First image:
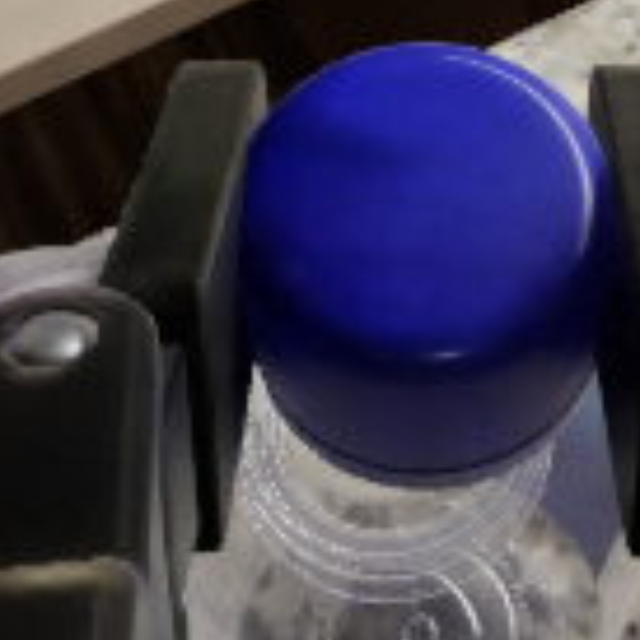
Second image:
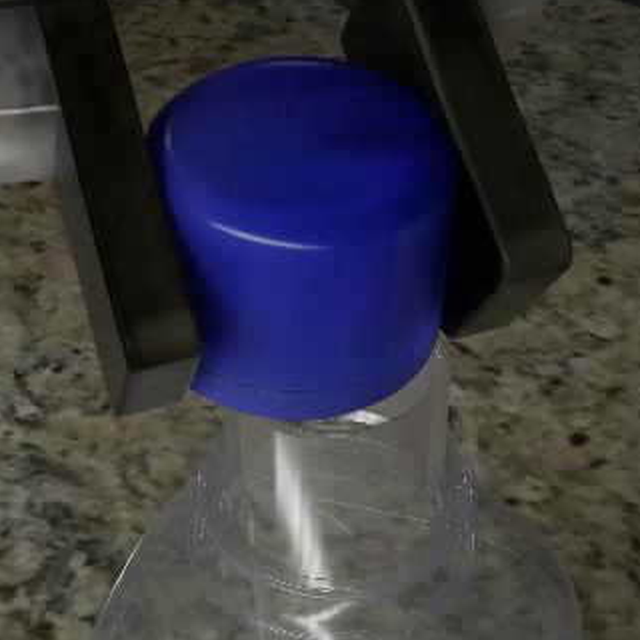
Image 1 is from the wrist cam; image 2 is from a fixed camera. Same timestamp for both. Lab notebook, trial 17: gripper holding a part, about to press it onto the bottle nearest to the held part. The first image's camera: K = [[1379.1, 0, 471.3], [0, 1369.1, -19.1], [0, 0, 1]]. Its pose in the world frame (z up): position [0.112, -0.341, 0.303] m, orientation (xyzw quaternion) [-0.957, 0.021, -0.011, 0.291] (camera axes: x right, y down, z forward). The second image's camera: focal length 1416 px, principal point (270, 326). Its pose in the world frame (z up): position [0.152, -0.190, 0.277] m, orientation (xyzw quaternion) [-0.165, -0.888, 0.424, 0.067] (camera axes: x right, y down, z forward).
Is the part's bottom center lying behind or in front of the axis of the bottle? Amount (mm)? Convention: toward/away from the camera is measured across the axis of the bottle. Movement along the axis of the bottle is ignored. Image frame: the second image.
1.4 mm in front
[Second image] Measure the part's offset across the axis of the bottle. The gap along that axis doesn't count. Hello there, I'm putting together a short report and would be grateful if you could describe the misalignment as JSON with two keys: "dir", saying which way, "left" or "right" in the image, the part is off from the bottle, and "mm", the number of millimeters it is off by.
{"dir": "left", "mm": 4.6}
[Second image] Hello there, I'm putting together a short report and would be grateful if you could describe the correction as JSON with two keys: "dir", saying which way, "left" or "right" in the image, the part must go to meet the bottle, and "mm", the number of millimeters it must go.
{"dir": "right", "mm": 4.6}
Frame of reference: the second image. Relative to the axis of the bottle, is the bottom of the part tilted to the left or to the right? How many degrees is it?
2° left
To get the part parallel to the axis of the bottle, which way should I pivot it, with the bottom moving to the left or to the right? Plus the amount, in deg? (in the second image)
2° right
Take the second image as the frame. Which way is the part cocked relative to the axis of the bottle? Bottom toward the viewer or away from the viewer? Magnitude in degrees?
6° away
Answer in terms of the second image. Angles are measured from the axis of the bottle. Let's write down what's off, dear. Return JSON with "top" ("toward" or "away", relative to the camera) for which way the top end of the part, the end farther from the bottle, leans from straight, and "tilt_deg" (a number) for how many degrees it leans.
{"top": "toward", "tilt_deg": 6}
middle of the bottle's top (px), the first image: (379, 347)
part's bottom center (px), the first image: (428, 319)
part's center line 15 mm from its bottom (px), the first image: (424, 235)
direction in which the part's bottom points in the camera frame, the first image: [0.00, 0.64, 0.77]
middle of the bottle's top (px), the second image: (335, 361)
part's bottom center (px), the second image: (292, 311)
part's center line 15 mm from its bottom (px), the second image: (297, 201)
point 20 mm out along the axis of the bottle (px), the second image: (337, 210)
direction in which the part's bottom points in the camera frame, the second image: [-0.02, 0.71, 0.71]
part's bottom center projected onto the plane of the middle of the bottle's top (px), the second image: (293, 370)
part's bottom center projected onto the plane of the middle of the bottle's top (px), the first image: (430, 349)
